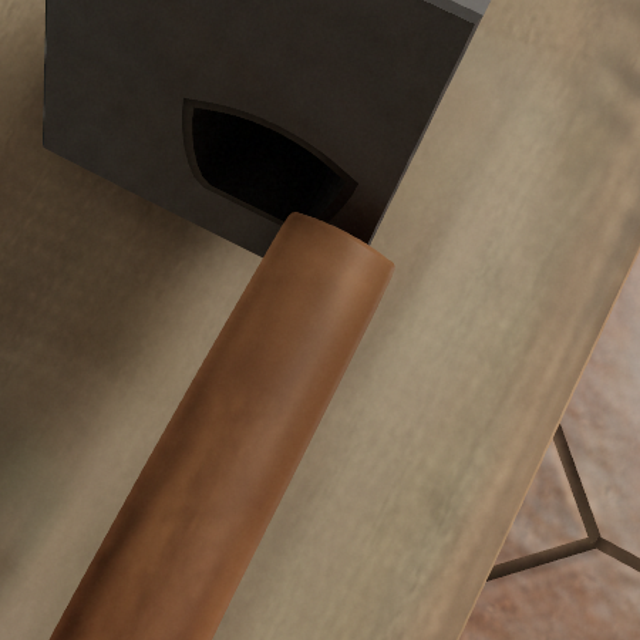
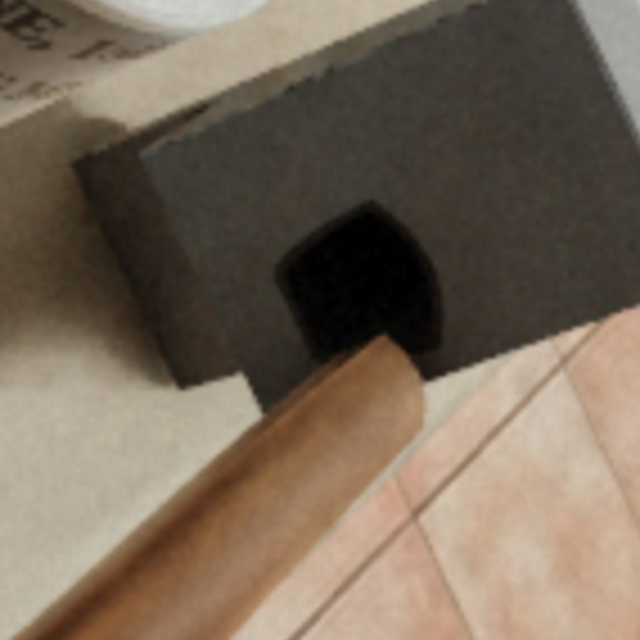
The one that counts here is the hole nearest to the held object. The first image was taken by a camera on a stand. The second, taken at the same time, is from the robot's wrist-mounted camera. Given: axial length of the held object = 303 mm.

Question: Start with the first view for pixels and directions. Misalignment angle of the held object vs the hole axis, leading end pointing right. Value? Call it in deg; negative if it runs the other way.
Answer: +1

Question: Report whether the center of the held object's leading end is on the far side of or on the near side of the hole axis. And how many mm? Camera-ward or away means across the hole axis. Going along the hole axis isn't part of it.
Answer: 1.6 mm to the far side

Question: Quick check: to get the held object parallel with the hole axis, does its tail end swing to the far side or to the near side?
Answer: Near side

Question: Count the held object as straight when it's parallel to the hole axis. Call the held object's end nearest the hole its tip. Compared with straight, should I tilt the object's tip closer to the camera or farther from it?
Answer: Farther from the camera.
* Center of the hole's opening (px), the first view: (261, 169)
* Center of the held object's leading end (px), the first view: (341, 245)
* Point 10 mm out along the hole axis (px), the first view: (220, 243)
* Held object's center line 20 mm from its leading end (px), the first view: (253, 409)
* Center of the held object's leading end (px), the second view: (378, 385)
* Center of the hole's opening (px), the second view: (361, 290)
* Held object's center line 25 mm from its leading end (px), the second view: (281, 476)
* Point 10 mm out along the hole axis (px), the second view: (338, 317)
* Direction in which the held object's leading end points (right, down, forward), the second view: [0.49, -0.21, 0.84]
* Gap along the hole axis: 2.9 mm
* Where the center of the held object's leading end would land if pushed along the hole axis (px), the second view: (384, 377)
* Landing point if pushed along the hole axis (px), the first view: (351, 224)

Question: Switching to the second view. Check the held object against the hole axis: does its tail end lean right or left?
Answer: Left

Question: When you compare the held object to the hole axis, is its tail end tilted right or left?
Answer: Left
